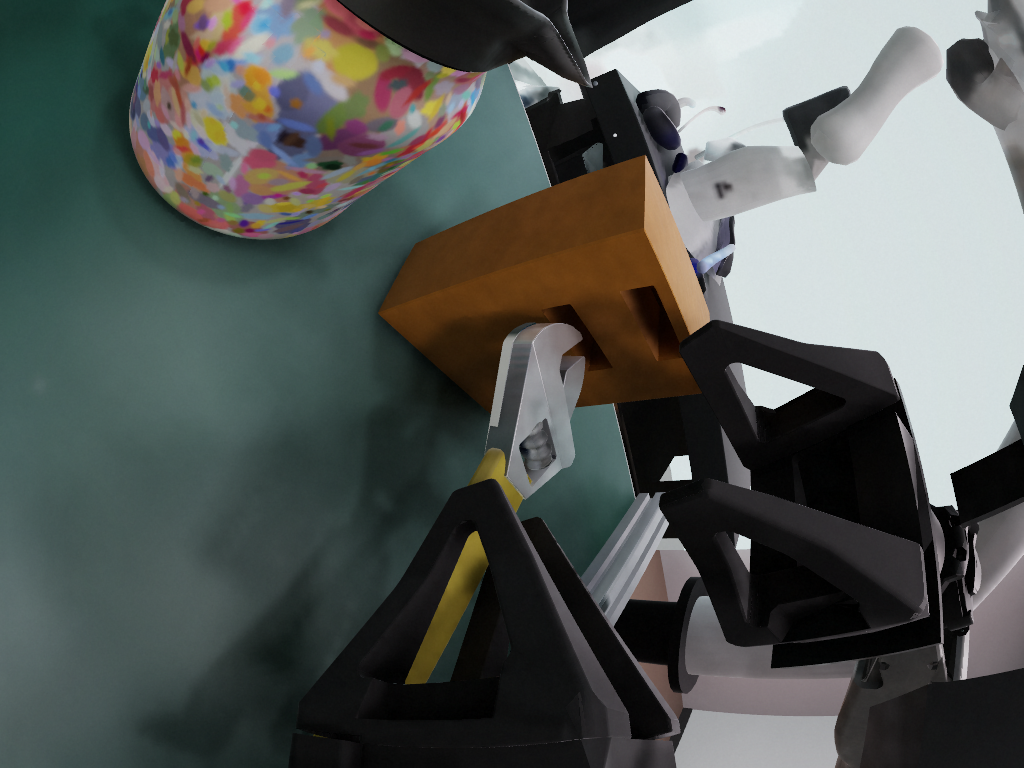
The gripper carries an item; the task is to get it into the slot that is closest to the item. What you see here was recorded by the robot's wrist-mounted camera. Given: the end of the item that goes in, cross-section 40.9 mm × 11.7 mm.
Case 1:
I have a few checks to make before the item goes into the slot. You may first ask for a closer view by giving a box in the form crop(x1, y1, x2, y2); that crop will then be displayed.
crop(400, 250, 700, 550)
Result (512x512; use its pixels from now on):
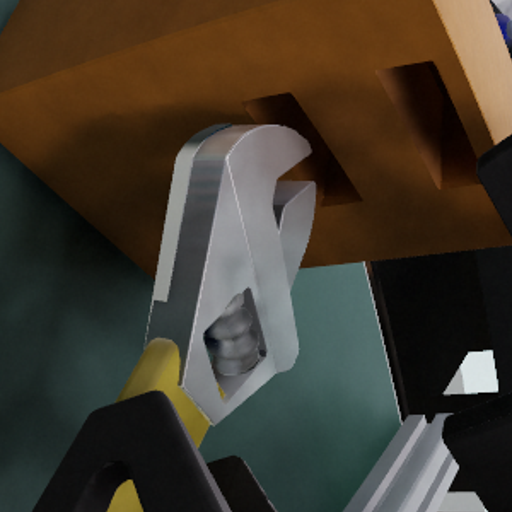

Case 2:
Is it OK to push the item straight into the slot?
Not yet. Tilt the item's rear end 13° right and 3° farther from the camera, pivoting on its leading end. Roll it 4° counterclockwise, as seen from its rear end. Shift the item 4.2 mm right and 6.7 mm farther from the camera. Then guide it straight in.

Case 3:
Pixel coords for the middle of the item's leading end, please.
x=290, y=141

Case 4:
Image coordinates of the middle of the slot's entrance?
x=306, y=154

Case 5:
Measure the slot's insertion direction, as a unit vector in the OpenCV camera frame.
[0.23, -0.83, 0.50]

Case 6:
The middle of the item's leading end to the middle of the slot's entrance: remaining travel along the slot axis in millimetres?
2.3 mm

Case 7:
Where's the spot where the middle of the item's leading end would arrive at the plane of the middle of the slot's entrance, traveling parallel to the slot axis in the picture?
x=291, y=133
